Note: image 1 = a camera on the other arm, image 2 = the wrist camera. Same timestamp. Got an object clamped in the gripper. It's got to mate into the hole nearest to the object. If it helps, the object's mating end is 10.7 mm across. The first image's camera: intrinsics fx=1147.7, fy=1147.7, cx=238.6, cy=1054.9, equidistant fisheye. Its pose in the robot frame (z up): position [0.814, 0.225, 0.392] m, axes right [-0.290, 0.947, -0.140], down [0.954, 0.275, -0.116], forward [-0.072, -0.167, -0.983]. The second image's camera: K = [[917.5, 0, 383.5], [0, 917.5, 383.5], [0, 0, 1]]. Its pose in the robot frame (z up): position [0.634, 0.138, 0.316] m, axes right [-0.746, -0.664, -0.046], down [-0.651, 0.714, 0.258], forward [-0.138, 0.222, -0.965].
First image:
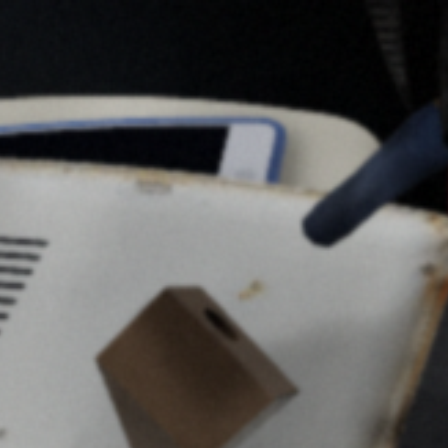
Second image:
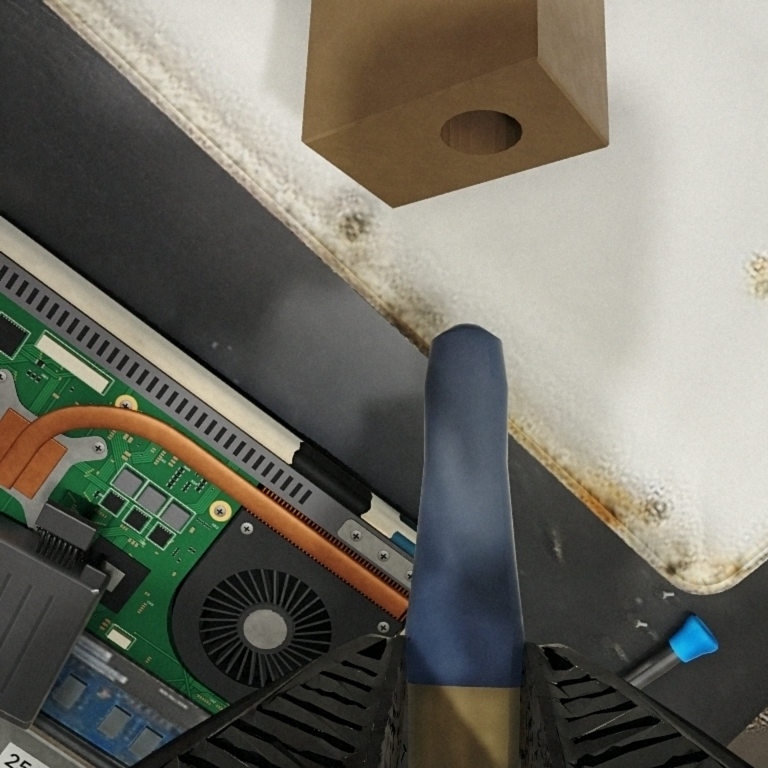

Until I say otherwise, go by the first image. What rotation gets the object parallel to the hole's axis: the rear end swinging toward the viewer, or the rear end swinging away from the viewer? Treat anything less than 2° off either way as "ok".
ok

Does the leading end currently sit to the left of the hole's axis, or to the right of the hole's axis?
Left

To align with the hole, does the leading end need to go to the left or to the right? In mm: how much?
Right, 1.3 mm

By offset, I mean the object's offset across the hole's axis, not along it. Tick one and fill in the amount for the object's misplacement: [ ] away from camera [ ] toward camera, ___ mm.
Toward camera, 4.1 mm

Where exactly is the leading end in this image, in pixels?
[309, 239]

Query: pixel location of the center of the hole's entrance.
[221, 324]

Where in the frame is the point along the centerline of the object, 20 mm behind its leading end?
[373, 185]

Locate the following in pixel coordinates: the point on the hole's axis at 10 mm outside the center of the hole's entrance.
[250, 298]

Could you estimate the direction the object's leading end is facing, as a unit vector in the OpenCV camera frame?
[-0.70, 0.42, 0.58]

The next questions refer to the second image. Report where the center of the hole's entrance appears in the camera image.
[481, 133]

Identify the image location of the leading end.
[466, 328]

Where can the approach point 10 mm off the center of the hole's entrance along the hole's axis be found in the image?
[480, 195]

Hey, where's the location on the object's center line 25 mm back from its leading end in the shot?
[465, 520]

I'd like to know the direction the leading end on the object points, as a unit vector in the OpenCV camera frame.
[0.03, -0.96, 0.28]

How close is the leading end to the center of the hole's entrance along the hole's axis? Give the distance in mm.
31.5 mm

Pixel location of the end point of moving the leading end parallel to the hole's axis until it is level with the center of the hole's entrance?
[469, 118]

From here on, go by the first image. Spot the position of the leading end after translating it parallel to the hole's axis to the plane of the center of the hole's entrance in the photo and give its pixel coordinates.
[215, 324]

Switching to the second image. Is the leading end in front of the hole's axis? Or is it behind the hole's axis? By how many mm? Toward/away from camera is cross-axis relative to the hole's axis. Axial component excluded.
In front, 3.9 mm

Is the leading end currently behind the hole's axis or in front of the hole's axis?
In front
